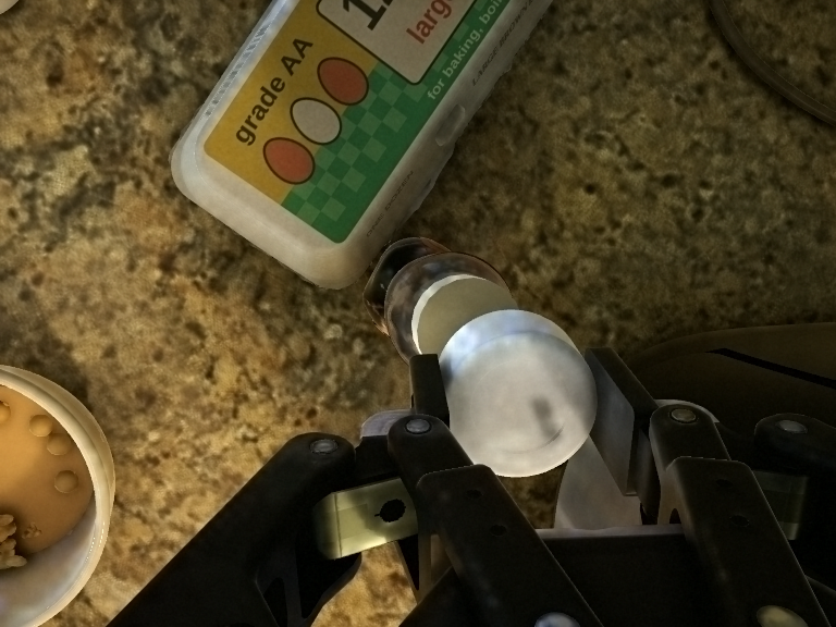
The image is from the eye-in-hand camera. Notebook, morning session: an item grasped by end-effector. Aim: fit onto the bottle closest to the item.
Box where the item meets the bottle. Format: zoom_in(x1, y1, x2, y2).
zoom_in(310, 190, 600, 480)
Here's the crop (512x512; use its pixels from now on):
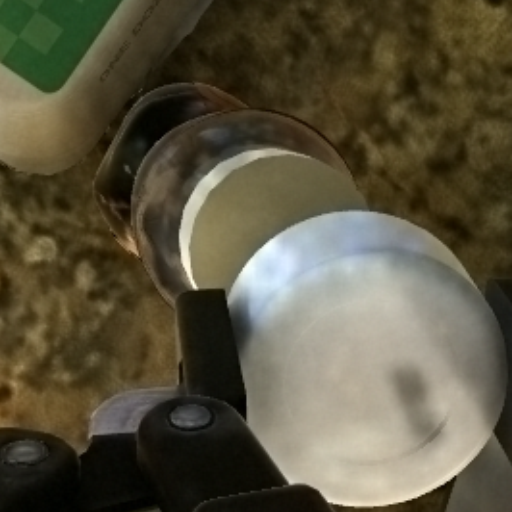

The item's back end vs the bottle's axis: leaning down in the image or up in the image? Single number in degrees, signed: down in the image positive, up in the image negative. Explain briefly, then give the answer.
Leading end at (350, 337)
10 mm back along its center line: (360, 360)
If it were straight, that would be at (367, 352)
The difference has a component of 7.5 px down in the image
At about 6.6 px/mm, that's 7.5 / 6.6 = 1.1 mm
Its back end leans asin(1.1 / 10) = 6° that way, so its leading end points up in the image
=> +6

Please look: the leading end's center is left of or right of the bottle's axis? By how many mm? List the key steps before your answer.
Leading end at (350, 337), bottle at (283, 250)
Gap along the axis ≈ 33.0 mm
Pushed straight on, it lands at (304, 296)
Its miss has a component of 21.5 px right
Scale that way ≈ 5.31 px/mm
Offset = 21.5 / 5.31 = 4.0 mm
=> right, 4.0 mm

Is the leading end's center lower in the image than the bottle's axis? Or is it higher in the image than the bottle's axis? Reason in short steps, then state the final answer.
Leading end at (350, 337), bottle at (283, 250)
Gap along the axis ≈ 33.0 mm
Pushed straight on, it lands at (304, 296)
Its miss has a component of 46.2 px down in the image
Scale that way ≈ 5.33 px/mm
Offset = 46.2 / 5.33 = 8.7 mm
=> lower
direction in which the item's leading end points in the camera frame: [-0.02, -0.24, 0.97]
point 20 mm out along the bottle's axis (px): (307, 269)
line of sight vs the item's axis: 22°
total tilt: 9°
